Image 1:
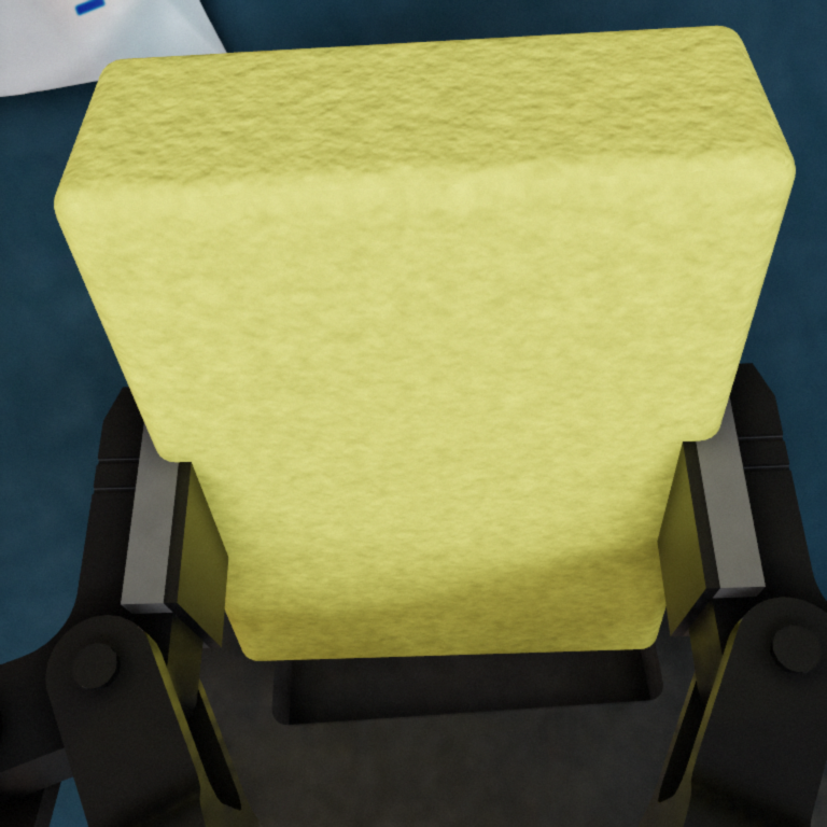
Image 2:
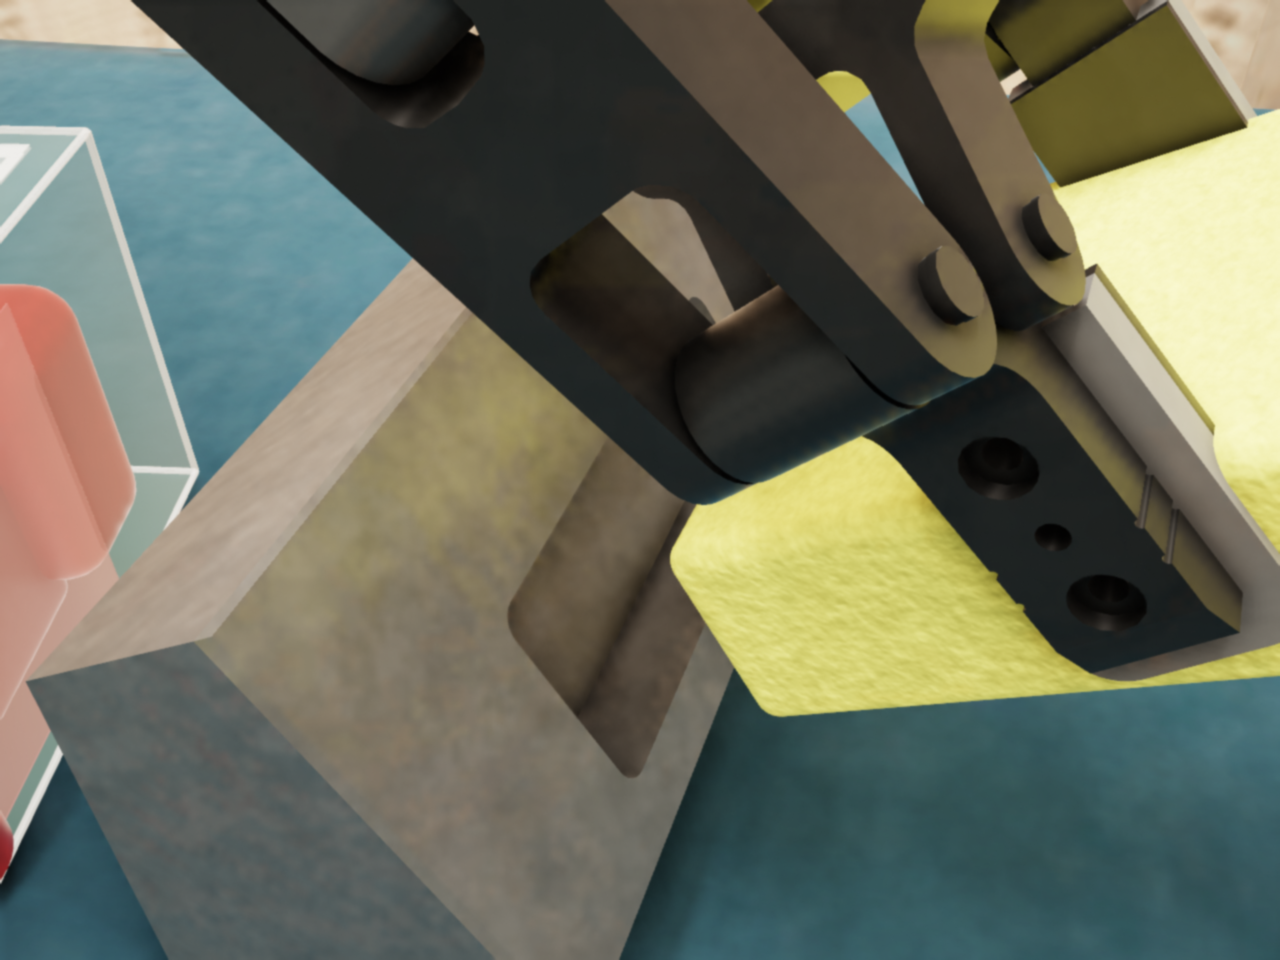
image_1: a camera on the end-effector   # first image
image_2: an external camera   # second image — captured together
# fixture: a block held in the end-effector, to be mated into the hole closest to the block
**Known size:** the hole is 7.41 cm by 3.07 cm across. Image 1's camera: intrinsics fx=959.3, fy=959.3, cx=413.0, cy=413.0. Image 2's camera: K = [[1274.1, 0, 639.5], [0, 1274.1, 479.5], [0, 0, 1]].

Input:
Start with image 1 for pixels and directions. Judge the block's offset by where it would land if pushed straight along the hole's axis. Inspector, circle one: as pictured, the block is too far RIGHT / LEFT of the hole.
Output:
Left
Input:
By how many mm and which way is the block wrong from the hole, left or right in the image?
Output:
1.8 mm left
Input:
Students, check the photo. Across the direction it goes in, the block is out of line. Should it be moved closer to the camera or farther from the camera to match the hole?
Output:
Farther
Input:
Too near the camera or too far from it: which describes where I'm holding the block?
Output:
Too near the camera.
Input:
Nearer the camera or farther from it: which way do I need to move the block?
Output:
Farther from it.
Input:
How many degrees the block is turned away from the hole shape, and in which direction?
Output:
2° clockwise
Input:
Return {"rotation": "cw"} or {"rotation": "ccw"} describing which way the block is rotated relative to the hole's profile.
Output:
{"rotation": "cw"}
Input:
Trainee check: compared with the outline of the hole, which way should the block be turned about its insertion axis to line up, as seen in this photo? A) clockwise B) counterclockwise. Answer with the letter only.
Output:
B
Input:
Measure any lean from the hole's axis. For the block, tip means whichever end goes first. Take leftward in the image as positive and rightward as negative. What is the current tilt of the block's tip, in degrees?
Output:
2°
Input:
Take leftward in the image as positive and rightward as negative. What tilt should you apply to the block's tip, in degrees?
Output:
-2°
